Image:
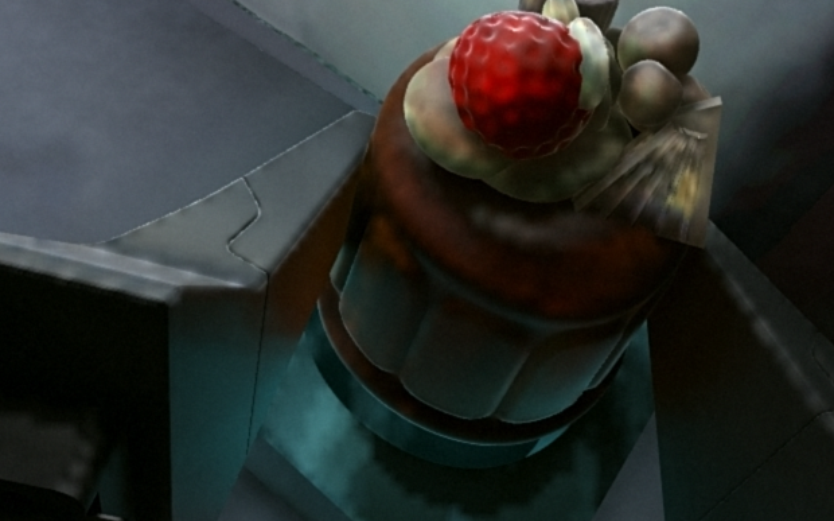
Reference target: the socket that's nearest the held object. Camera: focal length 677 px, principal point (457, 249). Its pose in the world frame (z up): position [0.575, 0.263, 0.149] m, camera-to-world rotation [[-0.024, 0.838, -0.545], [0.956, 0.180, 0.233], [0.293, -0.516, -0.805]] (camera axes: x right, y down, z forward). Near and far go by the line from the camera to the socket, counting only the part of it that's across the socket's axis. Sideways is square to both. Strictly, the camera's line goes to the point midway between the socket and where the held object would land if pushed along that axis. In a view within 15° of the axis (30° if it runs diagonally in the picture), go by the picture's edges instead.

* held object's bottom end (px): (478, 292)
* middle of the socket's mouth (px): (462, 310)
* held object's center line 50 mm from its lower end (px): (568, 116)
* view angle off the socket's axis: 32.2°
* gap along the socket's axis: 8 mm
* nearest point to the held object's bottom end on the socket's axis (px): (474, 292)
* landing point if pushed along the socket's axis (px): (466, 309)
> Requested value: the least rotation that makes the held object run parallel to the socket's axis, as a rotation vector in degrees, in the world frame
[-3, 2, 0]
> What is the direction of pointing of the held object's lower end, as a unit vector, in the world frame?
[0.03, 0.06, -1.00]
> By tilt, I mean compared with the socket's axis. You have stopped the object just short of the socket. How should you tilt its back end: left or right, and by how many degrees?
Right, 4.0°
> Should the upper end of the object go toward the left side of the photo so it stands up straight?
No
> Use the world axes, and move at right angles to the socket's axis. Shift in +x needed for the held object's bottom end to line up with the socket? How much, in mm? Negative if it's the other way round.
0
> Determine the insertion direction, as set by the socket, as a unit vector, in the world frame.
[0.00, 0.00, -1.00]
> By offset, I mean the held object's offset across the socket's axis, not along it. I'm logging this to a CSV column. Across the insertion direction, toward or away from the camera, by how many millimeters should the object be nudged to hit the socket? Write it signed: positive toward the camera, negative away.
1
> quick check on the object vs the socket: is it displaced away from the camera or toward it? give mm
away from the camera, 1 mm
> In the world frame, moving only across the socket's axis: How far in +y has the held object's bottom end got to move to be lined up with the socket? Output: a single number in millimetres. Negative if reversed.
-1
